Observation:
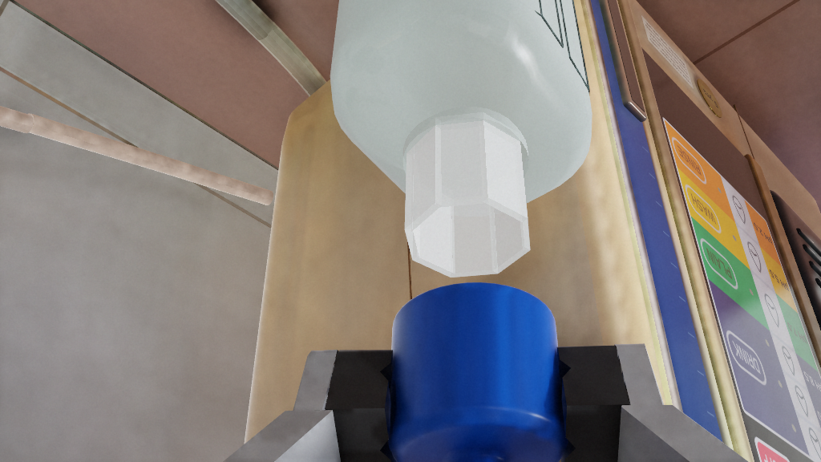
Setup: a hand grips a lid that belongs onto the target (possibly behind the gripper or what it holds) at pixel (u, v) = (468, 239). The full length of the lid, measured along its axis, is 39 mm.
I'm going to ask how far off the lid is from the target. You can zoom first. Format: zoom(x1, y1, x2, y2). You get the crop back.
zoom(320, 92, 690, 462)
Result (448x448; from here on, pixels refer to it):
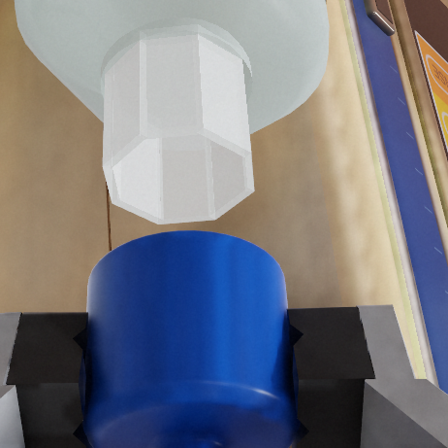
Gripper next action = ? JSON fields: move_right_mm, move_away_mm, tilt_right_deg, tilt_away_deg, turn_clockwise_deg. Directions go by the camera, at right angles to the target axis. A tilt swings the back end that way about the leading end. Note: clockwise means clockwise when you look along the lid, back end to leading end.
{"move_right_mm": -0.4, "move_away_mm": -7.7, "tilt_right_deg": 0, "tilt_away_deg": -1, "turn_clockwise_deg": 0}
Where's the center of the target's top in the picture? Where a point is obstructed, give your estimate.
[179, 178]
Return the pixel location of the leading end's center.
[185, 283]
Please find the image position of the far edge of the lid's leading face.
[187, 331]
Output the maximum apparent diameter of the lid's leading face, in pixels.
197 px
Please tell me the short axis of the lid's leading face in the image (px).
104 px
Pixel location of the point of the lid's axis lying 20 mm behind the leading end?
[190, 409]
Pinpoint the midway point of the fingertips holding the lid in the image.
[188, 339]
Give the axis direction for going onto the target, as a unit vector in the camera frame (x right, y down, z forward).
[0.02, -0.77, 0.64]
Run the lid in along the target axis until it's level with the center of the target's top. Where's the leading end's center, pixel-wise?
[182, 209]
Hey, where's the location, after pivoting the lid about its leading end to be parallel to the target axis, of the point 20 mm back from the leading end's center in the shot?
[190, 408]
